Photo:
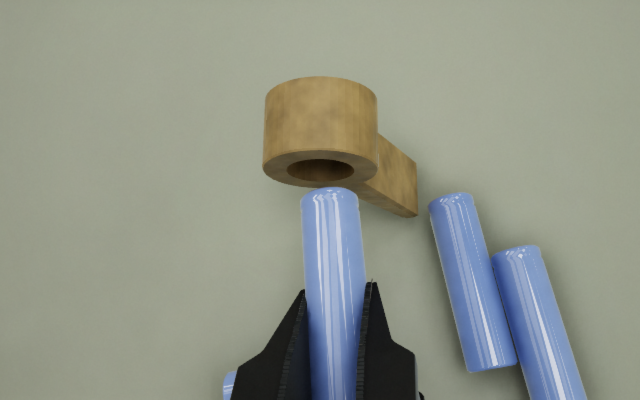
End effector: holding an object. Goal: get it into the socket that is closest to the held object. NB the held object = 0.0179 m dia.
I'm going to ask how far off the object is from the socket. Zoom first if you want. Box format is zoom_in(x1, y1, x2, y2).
zoom_in(160, 70, 490, 400)
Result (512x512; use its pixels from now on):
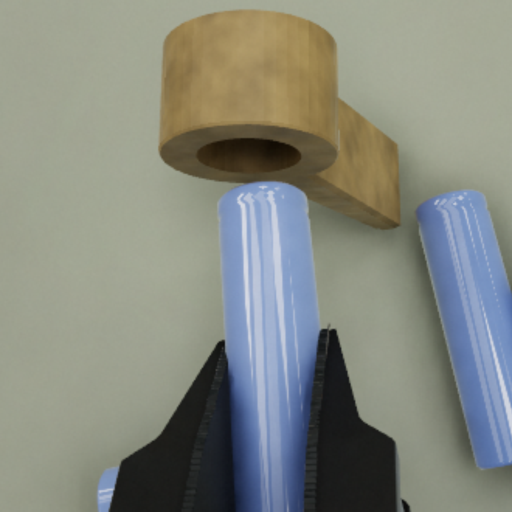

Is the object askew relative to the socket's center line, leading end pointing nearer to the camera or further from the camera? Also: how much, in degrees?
9 deg further

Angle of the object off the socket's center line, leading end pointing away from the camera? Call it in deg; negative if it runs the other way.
+9

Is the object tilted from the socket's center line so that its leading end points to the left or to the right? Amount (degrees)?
5 deg left

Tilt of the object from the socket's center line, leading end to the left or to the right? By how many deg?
5 deg left

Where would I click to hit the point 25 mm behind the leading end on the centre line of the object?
(271, 319)

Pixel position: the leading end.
(261, 198)

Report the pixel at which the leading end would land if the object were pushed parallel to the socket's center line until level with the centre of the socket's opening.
(262, 154)

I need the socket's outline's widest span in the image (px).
105

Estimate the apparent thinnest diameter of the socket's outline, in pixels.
35

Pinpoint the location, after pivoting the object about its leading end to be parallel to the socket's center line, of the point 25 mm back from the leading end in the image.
(260, 323)

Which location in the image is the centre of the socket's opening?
(248, 156)

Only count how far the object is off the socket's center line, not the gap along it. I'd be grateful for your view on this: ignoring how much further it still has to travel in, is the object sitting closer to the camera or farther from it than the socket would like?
closer

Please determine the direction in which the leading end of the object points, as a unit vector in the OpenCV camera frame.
[-0.07, -0.90, 0.42]
